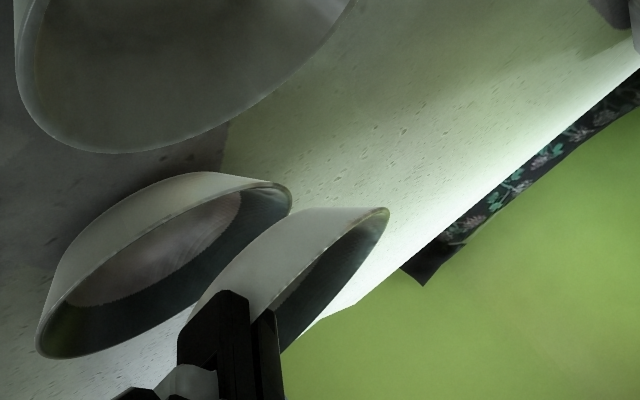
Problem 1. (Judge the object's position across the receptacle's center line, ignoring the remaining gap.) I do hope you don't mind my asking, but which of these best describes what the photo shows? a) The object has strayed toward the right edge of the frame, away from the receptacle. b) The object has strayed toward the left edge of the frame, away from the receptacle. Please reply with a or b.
a
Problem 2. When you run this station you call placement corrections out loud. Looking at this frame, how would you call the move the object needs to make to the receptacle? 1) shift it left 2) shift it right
1
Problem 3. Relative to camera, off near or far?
Near
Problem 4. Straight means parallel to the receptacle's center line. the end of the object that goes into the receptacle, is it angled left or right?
left
